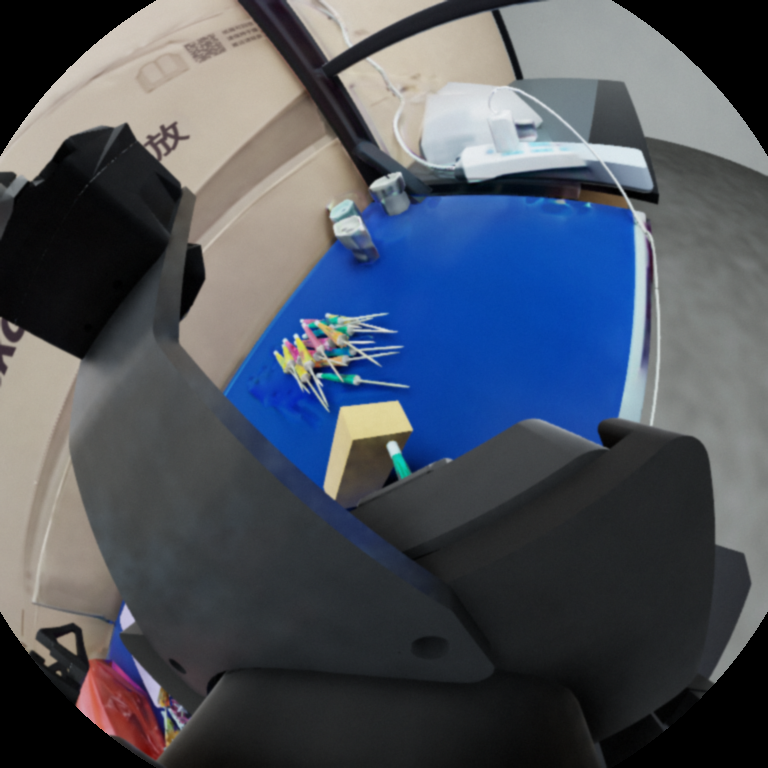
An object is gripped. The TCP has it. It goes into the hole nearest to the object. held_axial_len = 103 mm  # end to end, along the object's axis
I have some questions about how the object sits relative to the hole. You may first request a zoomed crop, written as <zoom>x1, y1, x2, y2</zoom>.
<zoom>350, 400, 450, 500</zoom>
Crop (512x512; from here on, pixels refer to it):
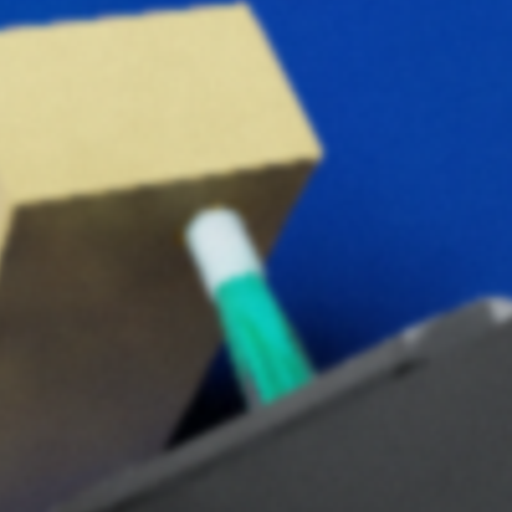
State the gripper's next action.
Tilt the object's back end 3° away from the camera, pivoting on its leading end. Move the object 4.9 mm away from the camera. Then slide it straight in.
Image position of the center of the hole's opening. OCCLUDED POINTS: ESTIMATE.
[209, 227]
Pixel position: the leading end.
[209, 219]
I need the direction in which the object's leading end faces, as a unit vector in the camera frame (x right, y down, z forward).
[-0.32, -0.67, 0.67]
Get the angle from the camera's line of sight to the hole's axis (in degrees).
62
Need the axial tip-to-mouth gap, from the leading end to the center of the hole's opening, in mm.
1.8
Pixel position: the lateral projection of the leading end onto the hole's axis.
[216, 242]
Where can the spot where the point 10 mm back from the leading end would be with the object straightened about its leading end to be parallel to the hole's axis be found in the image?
[248, 306]
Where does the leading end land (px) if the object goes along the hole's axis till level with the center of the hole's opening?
[202, 204]
